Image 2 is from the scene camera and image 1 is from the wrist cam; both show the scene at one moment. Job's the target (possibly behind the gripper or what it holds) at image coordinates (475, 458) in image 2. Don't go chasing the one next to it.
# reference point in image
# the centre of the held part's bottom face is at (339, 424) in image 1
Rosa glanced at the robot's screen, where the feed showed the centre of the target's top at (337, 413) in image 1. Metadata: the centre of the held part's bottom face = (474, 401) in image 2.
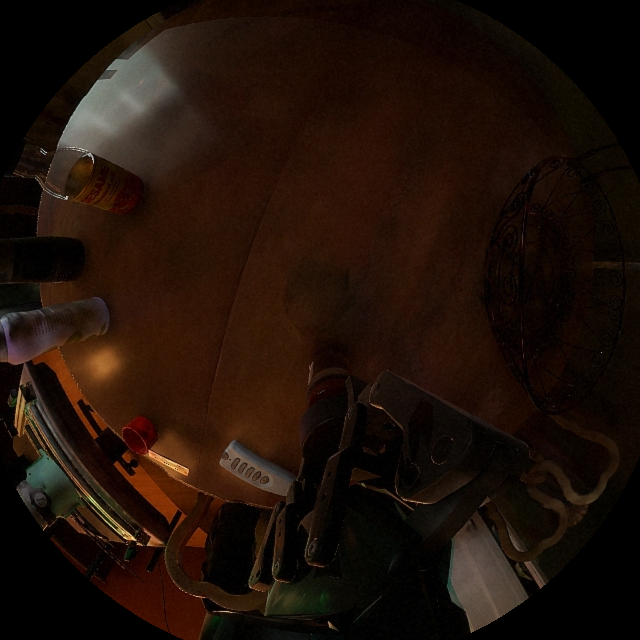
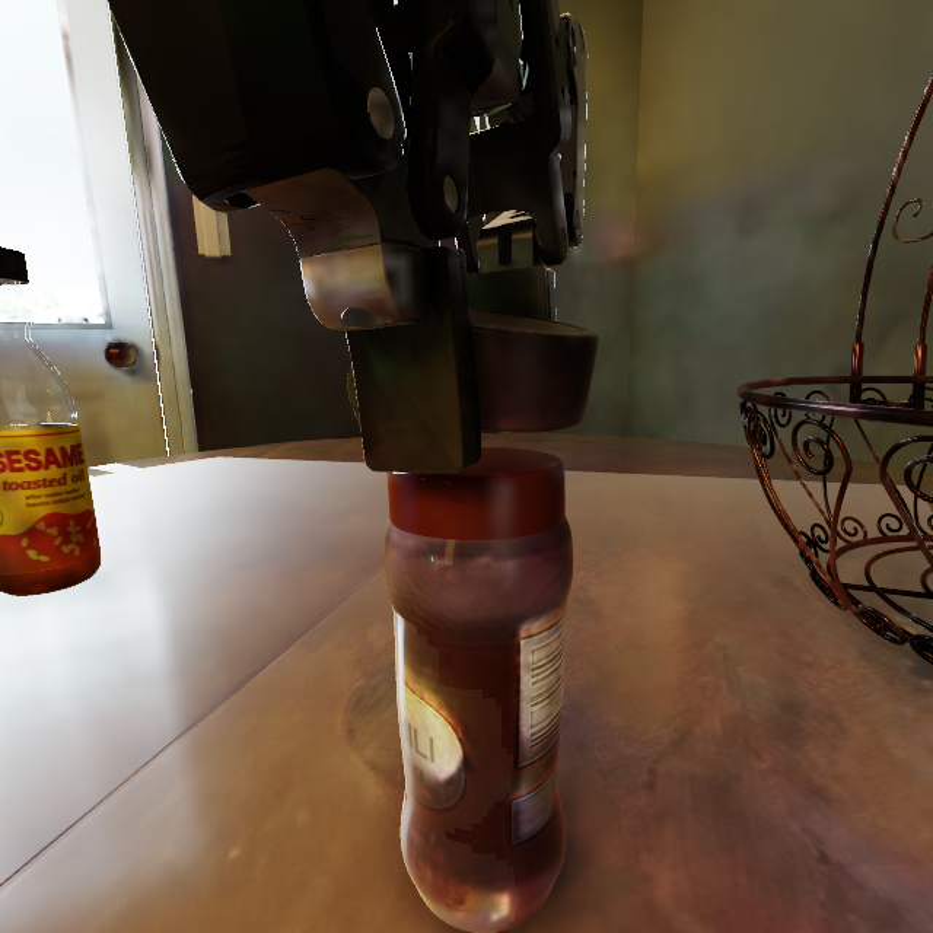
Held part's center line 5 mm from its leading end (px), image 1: (340, 430)
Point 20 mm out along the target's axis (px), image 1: (340, 431)
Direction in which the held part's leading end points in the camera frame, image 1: [-0.14, -0.32, 0.94]
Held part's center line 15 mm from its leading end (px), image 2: (482, 335)
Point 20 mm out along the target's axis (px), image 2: (473, 371)
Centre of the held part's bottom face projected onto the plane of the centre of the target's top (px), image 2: (475, 458)
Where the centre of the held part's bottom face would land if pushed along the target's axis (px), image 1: (337, 413)

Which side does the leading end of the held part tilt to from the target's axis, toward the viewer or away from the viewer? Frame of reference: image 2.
Away

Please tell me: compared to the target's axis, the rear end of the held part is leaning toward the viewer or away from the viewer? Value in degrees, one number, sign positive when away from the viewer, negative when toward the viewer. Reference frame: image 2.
-9

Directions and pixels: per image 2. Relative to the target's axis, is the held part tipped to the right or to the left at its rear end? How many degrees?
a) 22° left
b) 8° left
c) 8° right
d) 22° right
c

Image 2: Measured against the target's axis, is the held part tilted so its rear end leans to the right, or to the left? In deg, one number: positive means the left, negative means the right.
-8

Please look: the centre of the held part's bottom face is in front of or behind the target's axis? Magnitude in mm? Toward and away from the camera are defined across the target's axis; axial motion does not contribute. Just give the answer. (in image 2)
Behind, 0.2 mm
